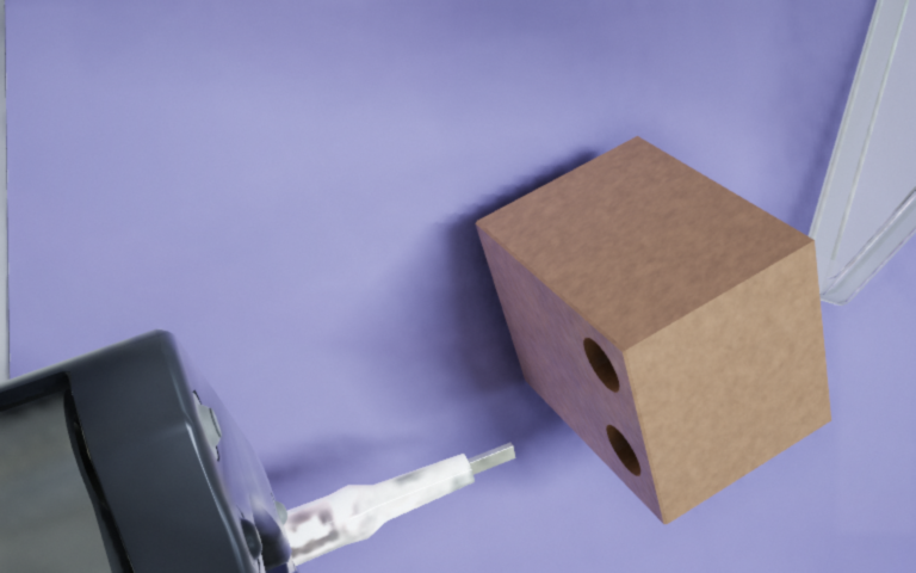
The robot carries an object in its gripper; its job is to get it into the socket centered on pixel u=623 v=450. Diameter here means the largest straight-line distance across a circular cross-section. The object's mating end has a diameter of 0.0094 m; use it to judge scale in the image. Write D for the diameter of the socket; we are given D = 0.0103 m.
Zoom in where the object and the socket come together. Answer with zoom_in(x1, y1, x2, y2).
zoom_in(310, 93, 790, 573)
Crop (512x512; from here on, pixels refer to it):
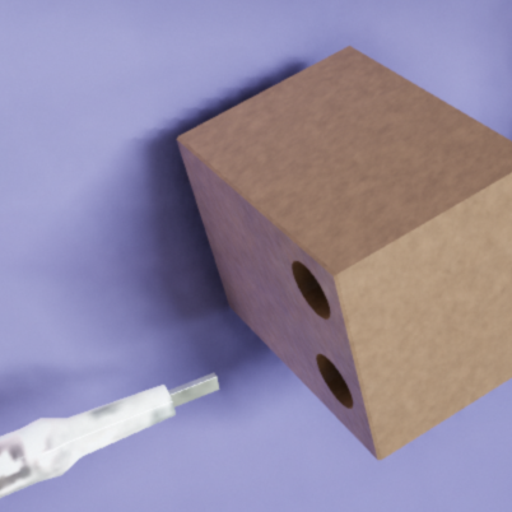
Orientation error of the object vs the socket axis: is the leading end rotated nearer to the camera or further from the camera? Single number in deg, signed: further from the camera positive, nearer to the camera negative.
-0.2
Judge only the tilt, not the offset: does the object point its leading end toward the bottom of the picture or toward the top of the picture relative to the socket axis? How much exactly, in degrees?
8.6° down
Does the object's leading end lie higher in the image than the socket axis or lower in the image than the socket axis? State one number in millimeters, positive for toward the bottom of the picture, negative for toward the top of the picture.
-9.7
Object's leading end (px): (217, 380)
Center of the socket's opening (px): (334, 381)
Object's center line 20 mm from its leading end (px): (101, 426)
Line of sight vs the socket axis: 74.0°
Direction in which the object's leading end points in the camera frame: [0.92, -0.33, 0.19]
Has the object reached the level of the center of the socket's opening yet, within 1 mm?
No
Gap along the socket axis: 17.0 mm
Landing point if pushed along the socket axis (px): (304, 329)
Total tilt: 8.6°
